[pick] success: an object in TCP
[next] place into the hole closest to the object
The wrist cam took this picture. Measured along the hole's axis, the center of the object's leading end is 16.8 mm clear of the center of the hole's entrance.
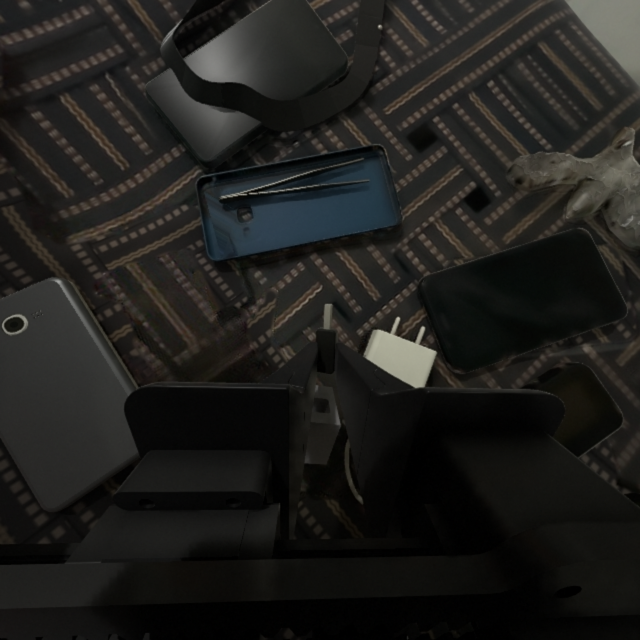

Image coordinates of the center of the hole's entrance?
[316, 404]

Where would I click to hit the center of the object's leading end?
[325, 371]

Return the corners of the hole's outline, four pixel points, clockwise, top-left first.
[303, 396], [328, 399], [330, 413], [304, 410]

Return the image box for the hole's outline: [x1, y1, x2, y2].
[303, 396, 330, 413]

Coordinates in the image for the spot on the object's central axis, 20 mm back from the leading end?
[326, 336]

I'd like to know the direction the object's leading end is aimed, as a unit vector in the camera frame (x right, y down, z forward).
[-0.04, 0.99, 0.15]

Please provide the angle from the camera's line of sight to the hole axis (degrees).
47

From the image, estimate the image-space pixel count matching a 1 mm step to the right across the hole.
1.8

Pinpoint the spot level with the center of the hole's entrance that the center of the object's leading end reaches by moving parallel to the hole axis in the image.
[318, 394]

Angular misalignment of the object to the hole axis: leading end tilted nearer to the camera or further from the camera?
Nearer

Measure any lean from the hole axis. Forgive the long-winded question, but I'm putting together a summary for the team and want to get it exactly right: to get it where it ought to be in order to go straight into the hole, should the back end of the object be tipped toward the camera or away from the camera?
Toward

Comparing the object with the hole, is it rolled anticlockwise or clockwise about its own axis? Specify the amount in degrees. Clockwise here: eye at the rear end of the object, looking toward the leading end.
25° clockwise

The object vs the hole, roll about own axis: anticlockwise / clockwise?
Clockwise

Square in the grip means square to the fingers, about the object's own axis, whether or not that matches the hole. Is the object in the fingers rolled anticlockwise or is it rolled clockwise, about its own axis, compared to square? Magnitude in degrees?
21° clockwise

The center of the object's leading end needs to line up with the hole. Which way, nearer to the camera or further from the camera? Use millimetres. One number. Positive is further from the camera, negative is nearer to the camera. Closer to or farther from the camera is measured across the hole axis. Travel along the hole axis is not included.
-7.7

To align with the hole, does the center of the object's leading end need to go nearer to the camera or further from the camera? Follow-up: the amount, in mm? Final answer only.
7.7 mm nearer

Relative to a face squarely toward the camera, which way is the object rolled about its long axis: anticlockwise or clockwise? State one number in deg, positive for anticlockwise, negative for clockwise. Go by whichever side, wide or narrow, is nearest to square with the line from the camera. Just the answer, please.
-16
